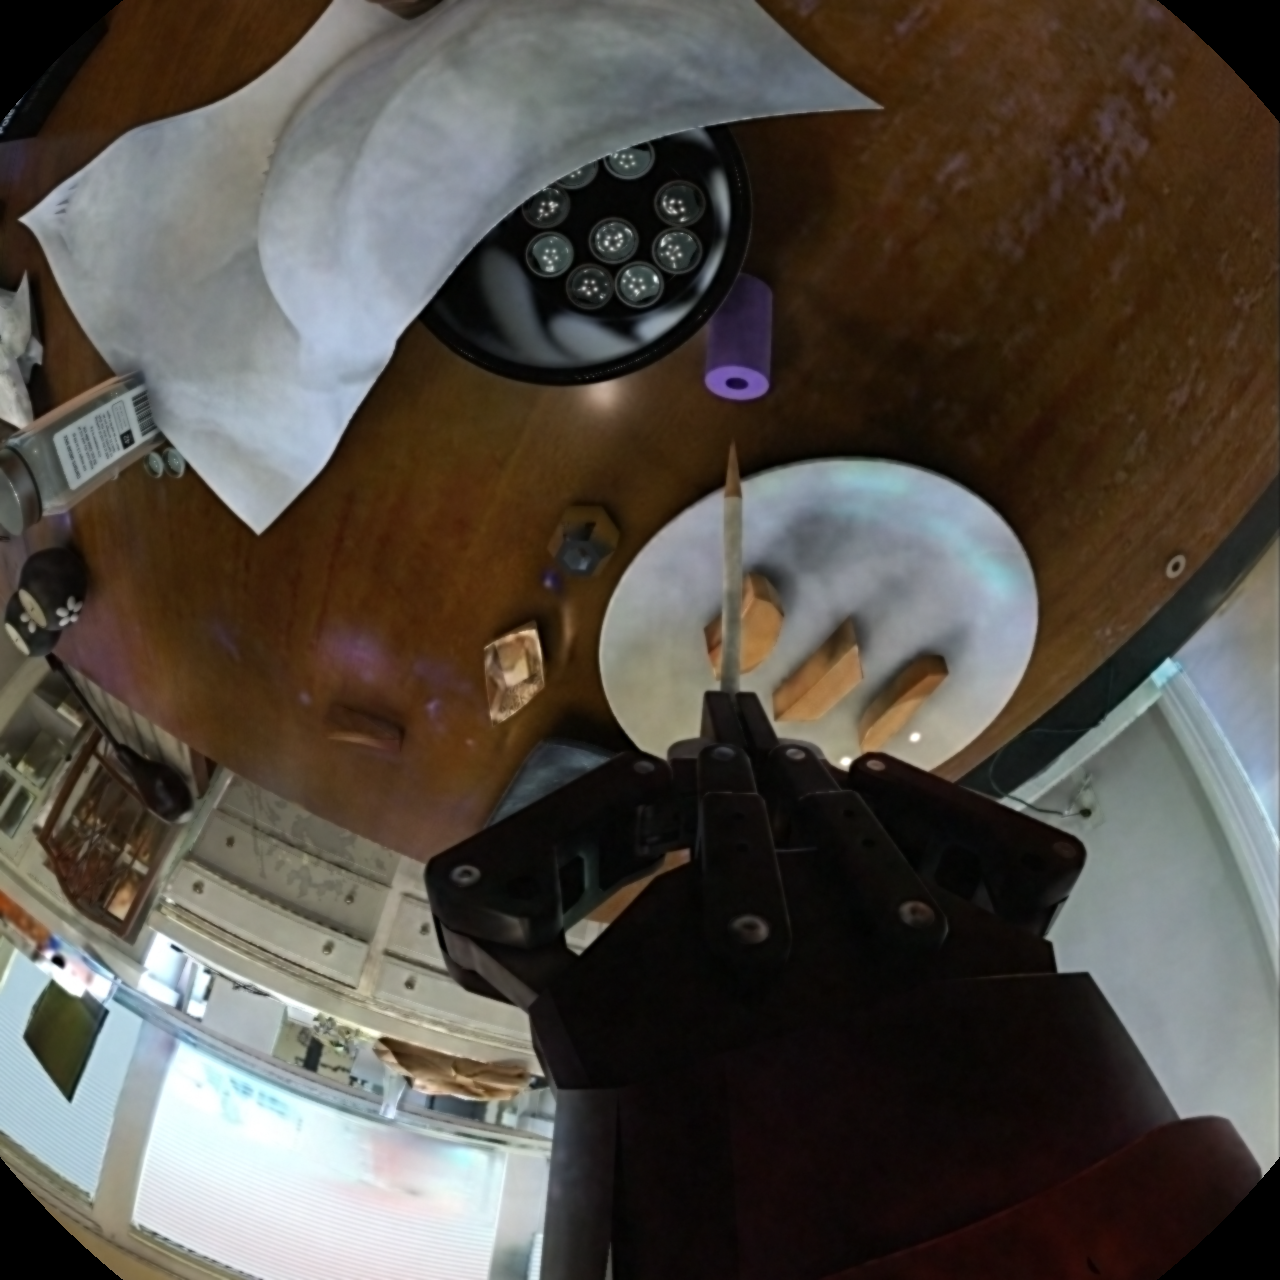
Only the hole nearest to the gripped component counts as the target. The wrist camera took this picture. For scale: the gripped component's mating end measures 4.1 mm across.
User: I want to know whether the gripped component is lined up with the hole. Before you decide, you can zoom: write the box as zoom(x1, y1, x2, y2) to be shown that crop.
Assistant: zoom(670, 330, 870, 530)
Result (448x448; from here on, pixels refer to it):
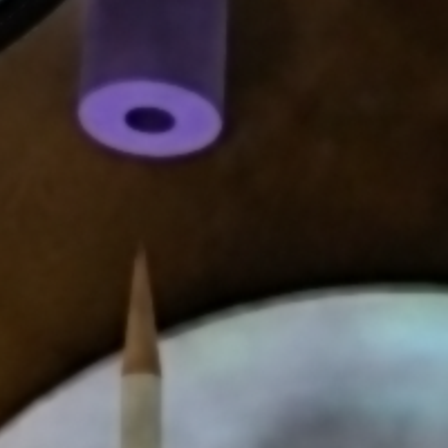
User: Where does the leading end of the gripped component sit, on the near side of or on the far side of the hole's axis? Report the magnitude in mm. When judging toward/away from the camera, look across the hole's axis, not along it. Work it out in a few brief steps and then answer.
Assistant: Leading end at [140, 241], hole at [149, 120]
Gap along the axis ≈ 16.4 mm
Pushed straight in, it lands at [147, 145]
Its miss has a component of 24.8 px to the far side
Scale that way ≈ 3.52 px/mm
Offset = 24.8 / 3.52 = 7.0 mm
Final answer: 7.0 mm to the far side
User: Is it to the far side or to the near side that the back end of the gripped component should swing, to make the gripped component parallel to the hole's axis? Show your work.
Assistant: If it were straight, the gripped component would be seen about 63° from end-on
It's seen about 67° from end-on
Its back end leans 67 - 63 = 4° to the far side, so its leading end points to the near side
Final answer: near side
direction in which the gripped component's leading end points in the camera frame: [0.04, -1.00, 0.05]
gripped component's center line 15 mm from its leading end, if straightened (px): [132, 337]
